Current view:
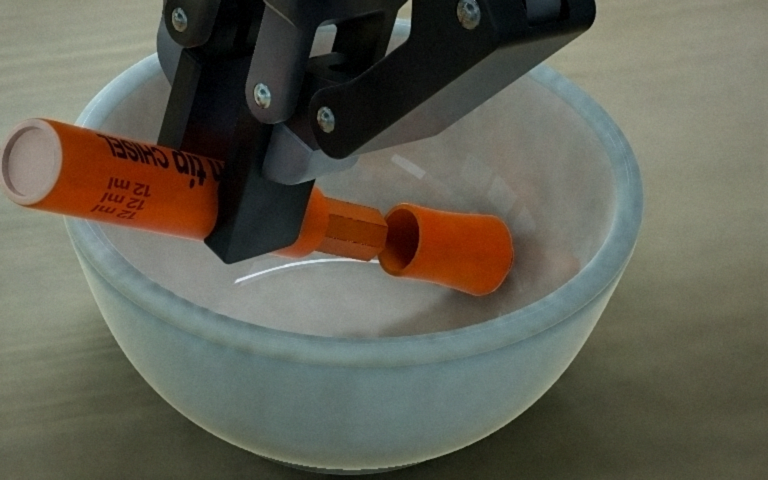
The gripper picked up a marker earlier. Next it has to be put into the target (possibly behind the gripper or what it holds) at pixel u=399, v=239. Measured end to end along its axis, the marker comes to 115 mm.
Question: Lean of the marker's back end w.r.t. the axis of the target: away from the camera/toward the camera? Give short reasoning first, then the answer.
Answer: If it were straight, the marker would be seen about 53° from end-on
It's seen about 36° from end-on
Its back end leans 53 - 36 = 17° toward the camera, so its leading end points away from the camera
So: toward
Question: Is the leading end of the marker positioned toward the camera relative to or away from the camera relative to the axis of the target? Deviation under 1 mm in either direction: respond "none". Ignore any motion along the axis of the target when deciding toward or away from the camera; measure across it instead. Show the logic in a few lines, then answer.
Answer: Leading end at (365, 234), target at (399, 239)
Gap along the axis ≈ 5.6 mm
Pushed straight in, it lands at (383, 237)
Its miss has a component of 15.9 px away from the camera
Scale that way ≈ 2.6 px/mm
Offset = 15.9 / 2.6 = 6.1 mm
So: away
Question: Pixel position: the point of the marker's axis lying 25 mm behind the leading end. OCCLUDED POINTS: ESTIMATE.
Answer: (302, 220)
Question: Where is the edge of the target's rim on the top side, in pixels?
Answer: (404, 208)
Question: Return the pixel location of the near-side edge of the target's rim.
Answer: (418, 243)
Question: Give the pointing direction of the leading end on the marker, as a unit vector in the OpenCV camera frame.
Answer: [0.57, 0.12, 0.82]
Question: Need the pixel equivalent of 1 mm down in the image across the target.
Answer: 4.2
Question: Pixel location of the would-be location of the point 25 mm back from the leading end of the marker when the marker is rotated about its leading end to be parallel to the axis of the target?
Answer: (280, 218)
